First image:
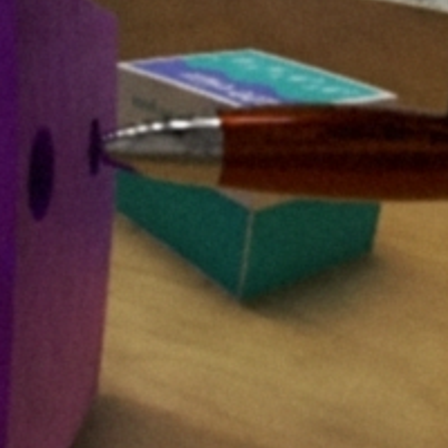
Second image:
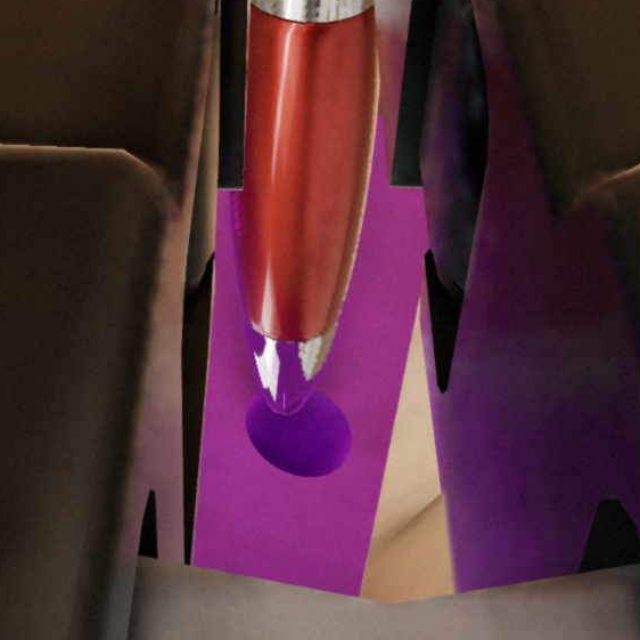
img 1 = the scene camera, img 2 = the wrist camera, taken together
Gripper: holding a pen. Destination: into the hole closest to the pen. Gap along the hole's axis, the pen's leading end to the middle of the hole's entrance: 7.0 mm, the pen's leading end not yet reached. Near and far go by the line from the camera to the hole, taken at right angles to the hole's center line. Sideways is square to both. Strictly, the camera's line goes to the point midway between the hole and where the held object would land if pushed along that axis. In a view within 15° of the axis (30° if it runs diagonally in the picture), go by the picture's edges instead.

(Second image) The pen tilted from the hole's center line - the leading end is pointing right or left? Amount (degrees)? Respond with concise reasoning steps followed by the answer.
Leading end at [285, 402]
50 mm back along its center line: [311, 12]
If it were straight, that would be at [455, 31]
The difference has a component of 136.0 px left
At about 12.0 px/mm, that's 136.0 / 12.0 = 11.3 mm
Its rear end leans asin(11.3 / 50) = 13° that way, so its leading end points right
Answer: Right, 13°
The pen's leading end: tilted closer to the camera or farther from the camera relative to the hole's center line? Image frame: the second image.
Farther
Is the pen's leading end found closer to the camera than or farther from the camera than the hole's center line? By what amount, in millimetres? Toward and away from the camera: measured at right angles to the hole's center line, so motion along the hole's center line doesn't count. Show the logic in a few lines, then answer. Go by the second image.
The second image: leading end at [285, 402], hole at [298, 428]
The first image: leading end at [100, 148], hole at [42, 174]
Let g be the gap along the axis, d the offset away from the second image's camera, and s the offset to the right in the second image
s ≈ -2.5 mm
In the second image it looks 1.7 mm out along the axis: 0.66 g + 0.75 d + 0.01 s = 1.7
In the first image it looks 7.4 mm out along the axis: 0.96 g + 0.01 d - 0.27 s = 7.4
Solving: g = 7.0 mm, d = -3.9 mm
Answer: Closer, 3.9 mm
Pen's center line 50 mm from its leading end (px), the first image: [436, 159]
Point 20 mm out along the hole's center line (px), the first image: [197, 188]
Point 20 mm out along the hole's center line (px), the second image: [356, 309]
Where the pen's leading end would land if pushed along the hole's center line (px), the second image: [266, 442]
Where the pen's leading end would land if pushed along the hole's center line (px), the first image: [48, 145]
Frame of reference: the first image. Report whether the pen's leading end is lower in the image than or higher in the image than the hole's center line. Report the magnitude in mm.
Higher, 3.8 mm
